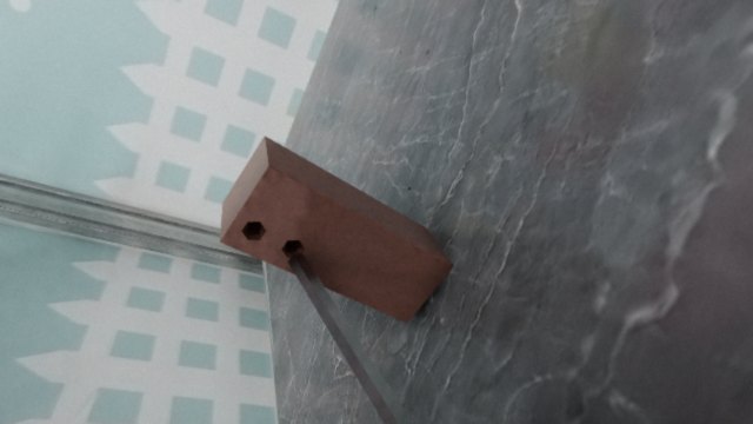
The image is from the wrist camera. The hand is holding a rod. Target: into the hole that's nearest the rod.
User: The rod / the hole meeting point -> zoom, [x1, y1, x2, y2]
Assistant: [240, 210, 360, 330]
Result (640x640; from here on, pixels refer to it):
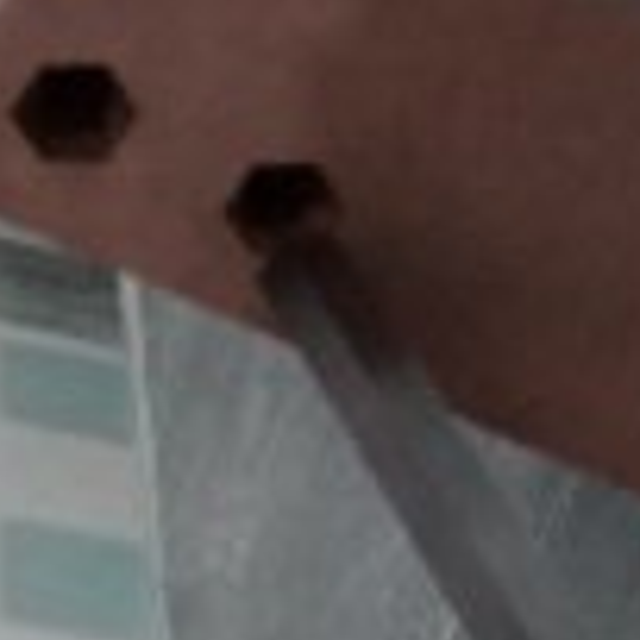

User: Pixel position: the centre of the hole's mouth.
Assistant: (284, 209)

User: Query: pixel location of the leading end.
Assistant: (303, 270)

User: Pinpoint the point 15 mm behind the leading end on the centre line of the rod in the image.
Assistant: (409, 439)

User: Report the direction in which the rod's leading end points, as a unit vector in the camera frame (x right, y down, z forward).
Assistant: [-0.47, -0.46, 0.76]

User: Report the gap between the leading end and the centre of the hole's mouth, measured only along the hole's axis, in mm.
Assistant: 3

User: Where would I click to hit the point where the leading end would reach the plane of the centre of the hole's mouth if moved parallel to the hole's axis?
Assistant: (298, 245)

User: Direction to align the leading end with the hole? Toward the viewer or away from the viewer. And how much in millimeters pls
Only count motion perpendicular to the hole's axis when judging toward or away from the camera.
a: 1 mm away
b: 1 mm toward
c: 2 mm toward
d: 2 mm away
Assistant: c

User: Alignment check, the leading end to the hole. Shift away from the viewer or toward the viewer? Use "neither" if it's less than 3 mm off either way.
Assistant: neither

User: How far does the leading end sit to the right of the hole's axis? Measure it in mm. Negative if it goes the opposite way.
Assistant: 0

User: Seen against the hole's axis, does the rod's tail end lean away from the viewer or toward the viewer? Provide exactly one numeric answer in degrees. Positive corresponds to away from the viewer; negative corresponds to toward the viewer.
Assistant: 4

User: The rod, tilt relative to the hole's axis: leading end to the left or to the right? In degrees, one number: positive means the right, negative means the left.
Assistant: -13

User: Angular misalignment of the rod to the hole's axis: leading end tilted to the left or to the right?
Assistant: left
